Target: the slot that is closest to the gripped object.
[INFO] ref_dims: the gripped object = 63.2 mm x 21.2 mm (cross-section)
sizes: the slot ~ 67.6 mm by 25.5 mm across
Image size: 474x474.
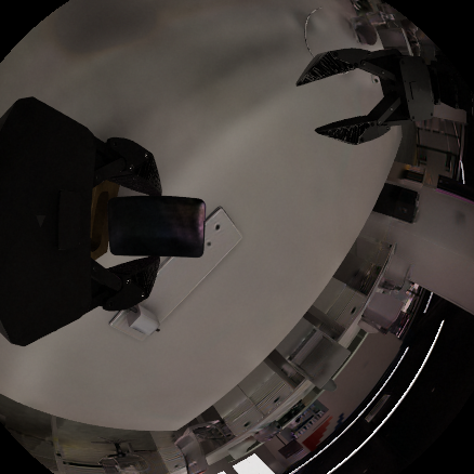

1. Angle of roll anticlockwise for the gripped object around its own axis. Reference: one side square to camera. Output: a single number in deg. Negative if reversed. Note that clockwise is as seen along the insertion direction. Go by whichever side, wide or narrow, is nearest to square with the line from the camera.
10.1
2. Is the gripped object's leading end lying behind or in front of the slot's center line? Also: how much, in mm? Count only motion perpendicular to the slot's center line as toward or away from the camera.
Can't tell exactly from this view: somewhere between 8 mm in front and 4 mm behind. I'd look again from closer, or from another side.
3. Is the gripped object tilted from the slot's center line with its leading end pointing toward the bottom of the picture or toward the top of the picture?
Down
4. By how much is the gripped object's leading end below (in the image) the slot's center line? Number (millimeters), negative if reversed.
1
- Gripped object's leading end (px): (108, 225)
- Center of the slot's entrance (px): (99, 221)
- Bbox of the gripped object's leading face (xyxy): [105, 200, 112, 250]
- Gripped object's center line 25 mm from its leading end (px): (130, 225)
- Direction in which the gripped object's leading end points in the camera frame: [-0.99, -0.03, -0.17]
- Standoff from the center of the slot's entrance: 13 mm
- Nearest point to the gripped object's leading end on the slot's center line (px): (109, 224)
